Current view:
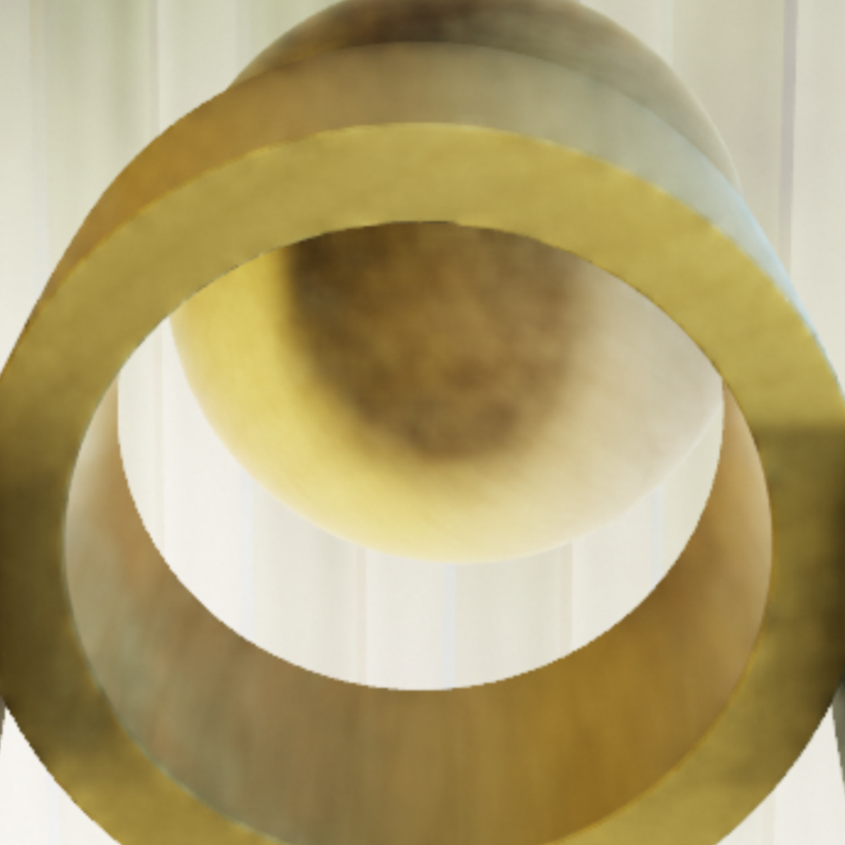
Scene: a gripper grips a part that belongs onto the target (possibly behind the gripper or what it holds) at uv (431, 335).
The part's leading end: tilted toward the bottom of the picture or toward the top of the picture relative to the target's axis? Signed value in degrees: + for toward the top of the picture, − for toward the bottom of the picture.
8

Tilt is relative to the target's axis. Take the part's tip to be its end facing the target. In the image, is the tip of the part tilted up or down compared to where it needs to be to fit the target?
up

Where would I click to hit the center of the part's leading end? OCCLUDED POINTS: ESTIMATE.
(420, 419)

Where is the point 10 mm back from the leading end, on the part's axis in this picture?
(419, 505)

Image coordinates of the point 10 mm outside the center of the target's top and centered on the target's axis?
(415, 379)

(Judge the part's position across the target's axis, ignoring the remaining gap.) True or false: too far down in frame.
True

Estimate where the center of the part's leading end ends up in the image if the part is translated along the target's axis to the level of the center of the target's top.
(443, 352)

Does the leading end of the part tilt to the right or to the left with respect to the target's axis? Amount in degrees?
5° left

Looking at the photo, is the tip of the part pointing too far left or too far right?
It's pointing too far left.
